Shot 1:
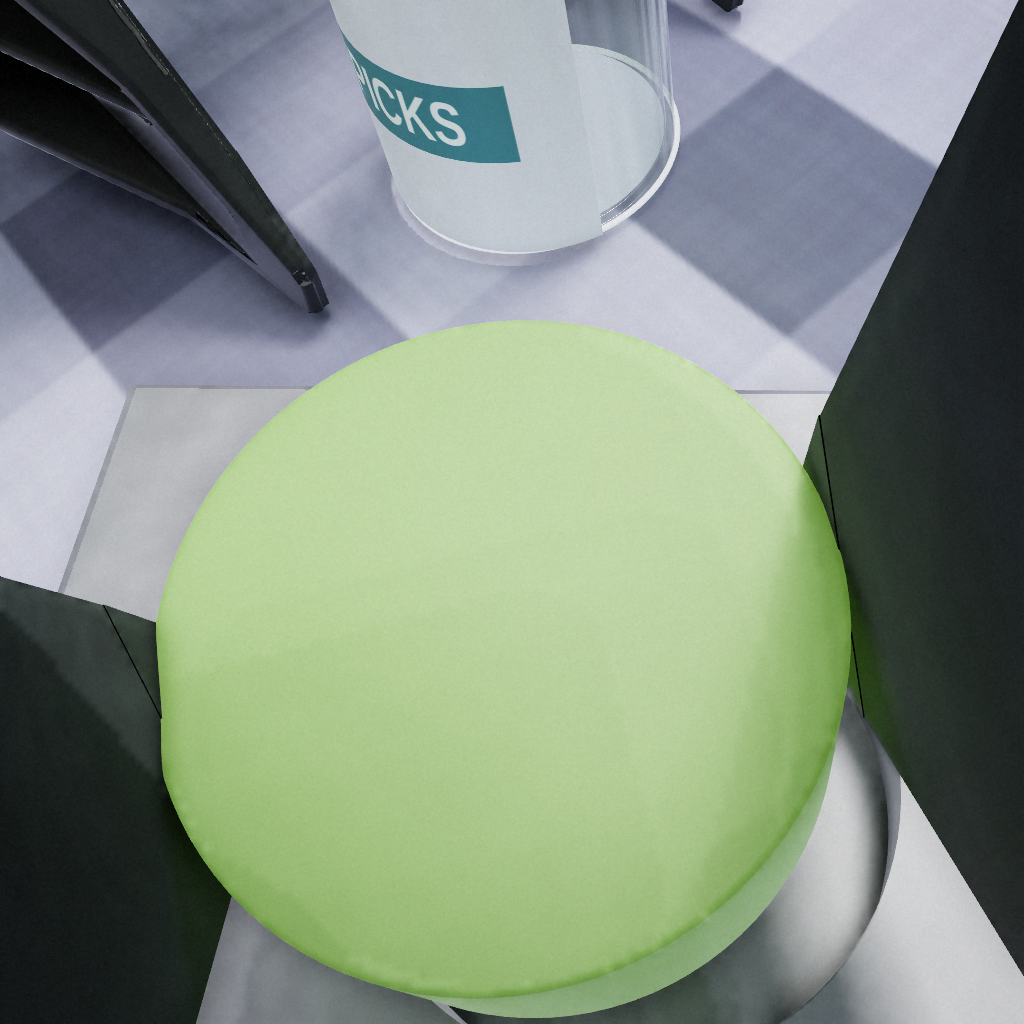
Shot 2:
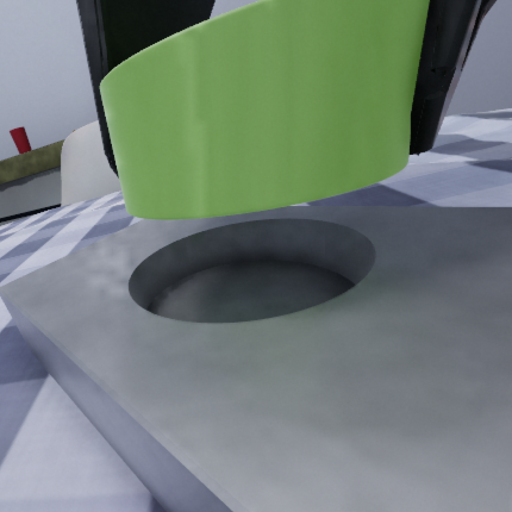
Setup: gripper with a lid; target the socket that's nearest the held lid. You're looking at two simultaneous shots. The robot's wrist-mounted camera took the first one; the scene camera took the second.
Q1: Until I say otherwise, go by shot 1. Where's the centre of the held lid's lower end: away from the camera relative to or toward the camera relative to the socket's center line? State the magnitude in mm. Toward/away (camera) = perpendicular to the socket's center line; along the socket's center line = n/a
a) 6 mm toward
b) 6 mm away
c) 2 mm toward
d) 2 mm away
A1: d

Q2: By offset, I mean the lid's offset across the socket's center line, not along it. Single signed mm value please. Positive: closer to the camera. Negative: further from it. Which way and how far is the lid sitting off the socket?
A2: -2

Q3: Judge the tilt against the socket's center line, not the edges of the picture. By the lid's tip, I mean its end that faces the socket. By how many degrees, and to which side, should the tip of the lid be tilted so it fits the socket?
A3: 2° to the left

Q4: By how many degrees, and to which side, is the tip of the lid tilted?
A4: 2° to the right

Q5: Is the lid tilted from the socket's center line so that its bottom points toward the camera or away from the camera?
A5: Away

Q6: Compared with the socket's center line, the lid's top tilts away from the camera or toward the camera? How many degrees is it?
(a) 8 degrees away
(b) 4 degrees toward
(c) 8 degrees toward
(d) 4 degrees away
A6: b
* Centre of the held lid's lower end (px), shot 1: [535, 704]
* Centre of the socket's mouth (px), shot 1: [611, 768]
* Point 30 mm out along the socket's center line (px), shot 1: [567, 643]
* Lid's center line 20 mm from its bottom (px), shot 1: [486, 622]
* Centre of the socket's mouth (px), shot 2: [235, 258]
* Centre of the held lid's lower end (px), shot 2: [246, 184]
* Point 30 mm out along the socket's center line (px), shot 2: [219, 115]
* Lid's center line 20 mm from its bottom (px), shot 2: [241, 62]
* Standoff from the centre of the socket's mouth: 17 mm
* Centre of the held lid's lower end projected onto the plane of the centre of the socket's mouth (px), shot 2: [252, 261]
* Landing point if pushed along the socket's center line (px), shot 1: [563, 766]

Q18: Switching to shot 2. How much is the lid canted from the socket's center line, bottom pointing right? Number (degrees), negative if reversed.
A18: -3
